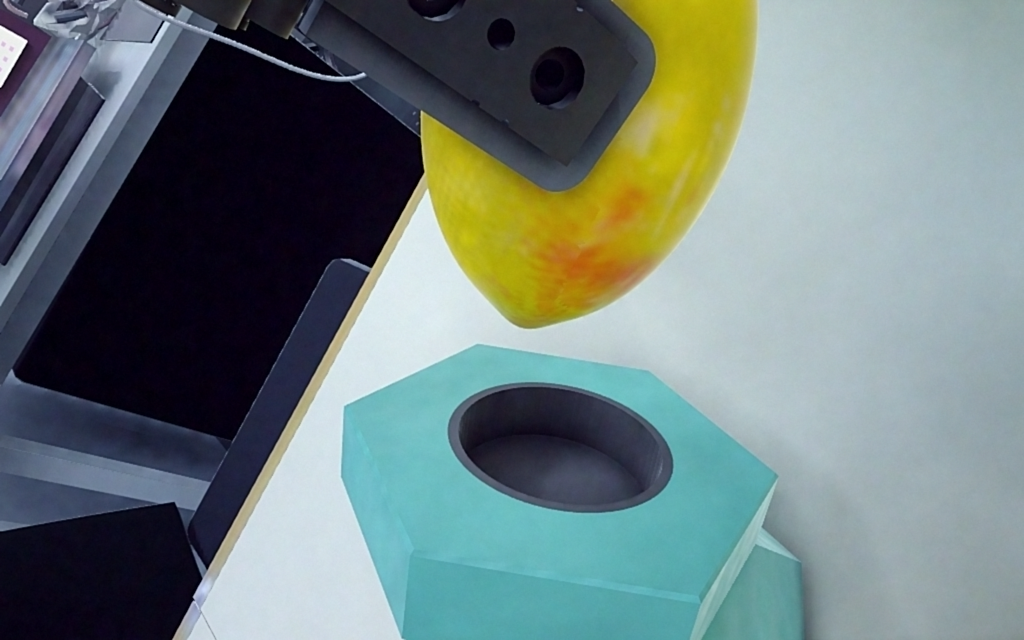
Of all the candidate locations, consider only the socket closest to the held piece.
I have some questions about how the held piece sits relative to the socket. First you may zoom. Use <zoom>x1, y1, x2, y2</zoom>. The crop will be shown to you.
<zoom>260, 150, 750, 640</zoom>
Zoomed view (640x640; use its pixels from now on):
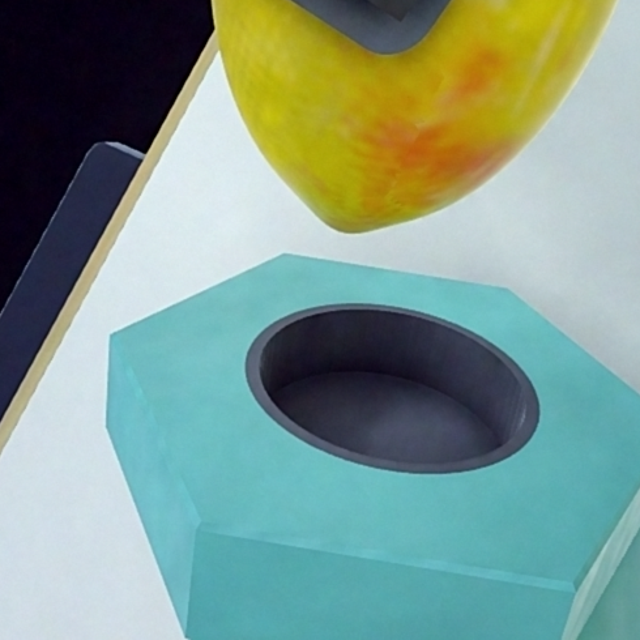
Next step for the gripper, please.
Swing the held piece's rear end 5.6 deg to the left, pivoting on its leading end. Shift the held piece 9.9 mm to the right and 11.4 mm toward the viewer. Then push it straight in.
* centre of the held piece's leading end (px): (342, 230)
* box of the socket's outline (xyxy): [259, 309, 525, 463]
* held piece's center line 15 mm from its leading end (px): (369, 129)
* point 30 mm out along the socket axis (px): (432, 165)
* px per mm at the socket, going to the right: 7.5
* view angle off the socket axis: 58.1 deg
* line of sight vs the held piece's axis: 66.8 deg
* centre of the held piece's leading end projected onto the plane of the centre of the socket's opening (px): (328, 321)
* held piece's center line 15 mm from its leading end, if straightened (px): (358, 127)
